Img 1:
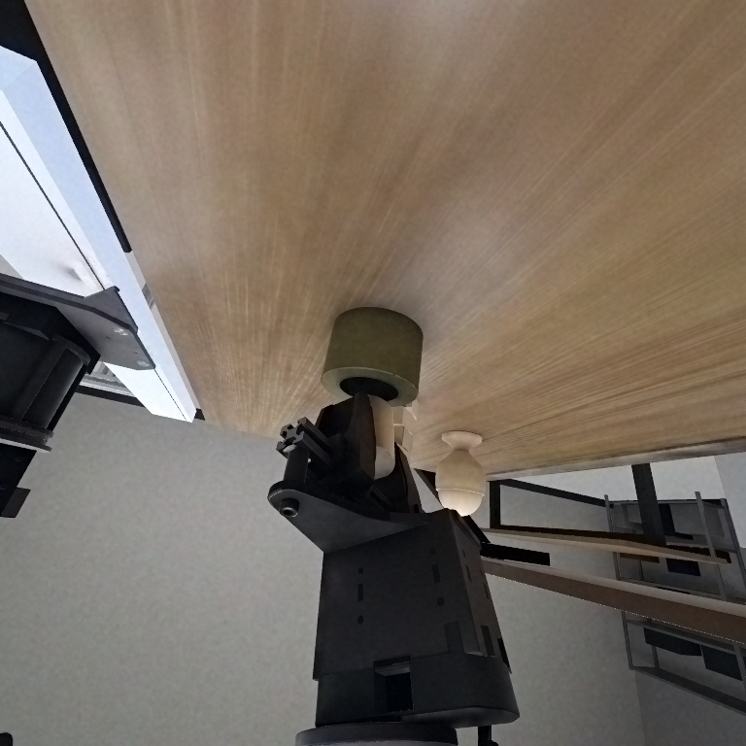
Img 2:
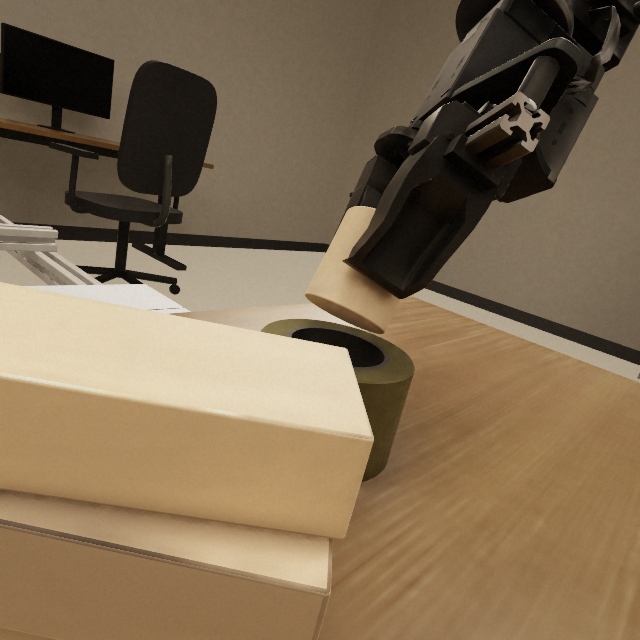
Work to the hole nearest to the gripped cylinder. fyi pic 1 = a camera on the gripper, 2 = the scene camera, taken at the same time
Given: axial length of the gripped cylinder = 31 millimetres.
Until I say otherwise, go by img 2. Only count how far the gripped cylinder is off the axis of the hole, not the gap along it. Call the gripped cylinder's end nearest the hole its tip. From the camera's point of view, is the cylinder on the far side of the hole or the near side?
The near side
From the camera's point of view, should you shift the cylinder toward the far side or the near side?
The far side
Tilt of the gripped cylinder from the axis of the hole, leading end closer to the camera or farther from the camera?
Closer
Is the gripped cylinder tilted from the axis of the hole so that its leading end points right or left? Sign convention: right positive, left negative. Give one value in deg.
-12
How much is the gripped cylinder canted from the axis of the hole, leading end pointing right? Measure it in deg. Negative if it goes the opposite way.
-12
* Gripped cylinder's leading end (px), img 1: (366, 414)
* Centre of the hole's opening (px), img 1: (368, 390)
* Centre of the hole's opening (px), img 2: (338, 345)
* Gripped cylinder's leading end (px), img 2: (343, 314)
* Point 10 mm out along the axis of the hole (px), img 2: (344, 317)
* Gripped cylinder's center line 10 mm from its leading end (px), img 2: (357, 287)
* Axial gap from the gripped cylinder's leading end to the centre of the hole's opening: 12.0 mm
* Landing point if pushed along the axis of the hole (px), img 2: (335, 349)
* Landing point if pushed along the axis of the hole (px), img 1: (370, 393)
